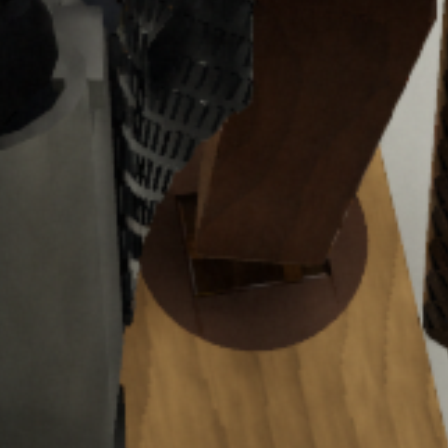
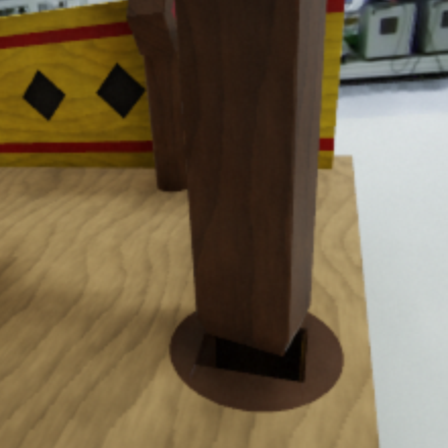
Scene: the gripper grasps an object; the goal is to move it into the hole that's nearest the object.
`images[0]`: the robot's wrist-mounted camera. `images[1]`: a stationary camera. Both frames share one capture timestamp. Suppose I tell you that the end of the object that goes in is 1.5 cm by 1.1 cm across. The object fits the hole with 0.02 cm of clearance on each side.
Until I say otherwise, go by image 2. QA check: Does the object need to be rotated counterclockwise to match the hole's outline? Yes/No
Yes
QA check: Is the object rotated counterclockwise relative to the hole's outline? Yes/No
No
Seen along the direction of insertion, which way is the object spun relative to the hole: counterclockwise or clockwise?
It's spun clockwise.
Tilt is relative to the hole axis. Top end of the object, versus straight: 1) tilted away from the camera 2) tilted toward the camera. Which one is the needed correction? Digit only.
2
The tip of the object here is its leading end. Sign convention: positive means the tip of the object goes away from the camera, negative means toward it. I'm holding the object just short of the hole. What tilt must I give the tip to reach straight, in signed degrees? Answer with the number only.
2
